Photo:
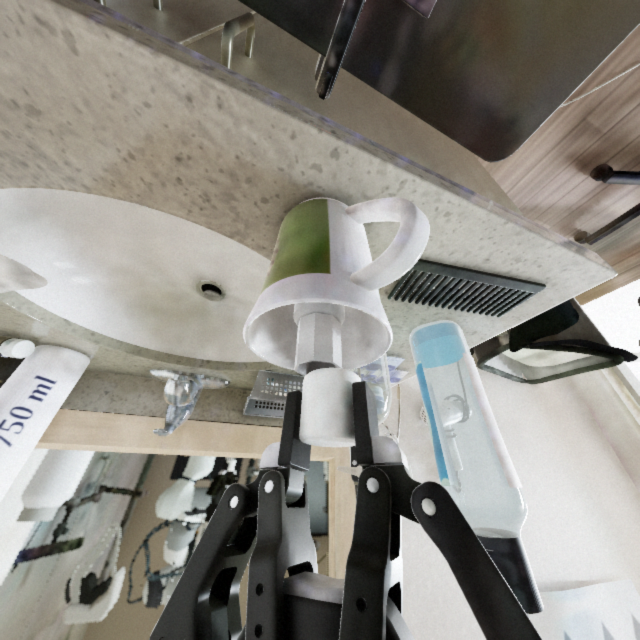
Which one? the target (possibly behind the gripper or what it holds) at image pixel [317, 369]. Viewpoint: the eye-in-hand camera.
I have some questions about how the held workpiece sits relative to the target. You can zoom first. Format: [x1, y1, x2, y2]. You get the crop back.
[260, 330, 400, 470]
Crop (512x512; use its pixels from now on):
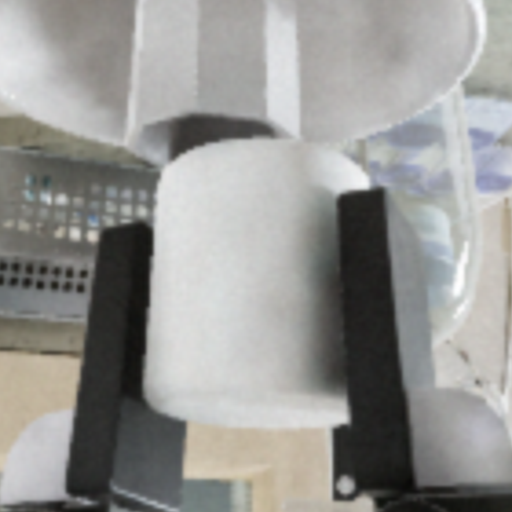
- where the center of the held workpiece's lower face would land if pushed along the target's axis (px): (263, 154)
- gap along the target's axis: 4.2 mm
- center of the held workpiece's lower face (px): (263, 179)
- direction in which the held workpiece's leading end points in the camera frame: [0.04, -0.80, 0.60]
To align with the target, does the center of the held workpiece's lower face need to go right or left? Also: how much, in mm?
left, 8.6 mm
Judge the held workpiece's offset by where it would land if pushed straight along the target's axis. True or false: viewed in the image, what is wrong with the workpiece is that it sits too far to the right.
True
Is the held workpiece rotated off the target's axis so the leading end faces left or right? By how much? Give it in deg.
right, 1°
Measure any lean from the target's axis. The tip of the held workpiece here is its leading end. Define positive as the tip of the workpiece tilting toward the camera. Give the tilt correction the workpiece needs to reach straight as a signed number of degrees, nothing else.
3
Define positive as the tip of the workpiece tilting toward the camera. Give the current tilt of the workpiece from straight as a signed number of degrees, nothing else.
-3
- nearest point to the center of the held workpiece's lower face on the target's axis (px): (210, 169)
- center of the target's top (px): (211, 144)
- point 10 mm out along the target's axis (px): (209, 205)
